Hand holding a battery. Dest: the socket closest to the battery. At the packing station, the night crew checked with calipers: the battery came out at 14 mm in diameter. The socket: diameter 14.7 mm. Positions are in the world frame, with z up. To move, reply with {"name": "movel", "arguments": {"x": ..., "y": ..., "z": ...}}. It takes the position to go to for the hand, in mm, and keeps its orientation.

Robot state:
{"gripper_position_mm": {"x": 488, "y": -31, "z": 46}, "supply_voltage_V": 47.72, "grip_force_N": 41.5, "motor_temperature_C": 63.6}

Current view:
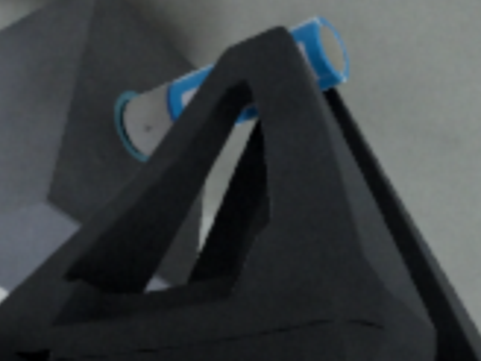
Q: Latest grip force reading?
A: 41.5 N
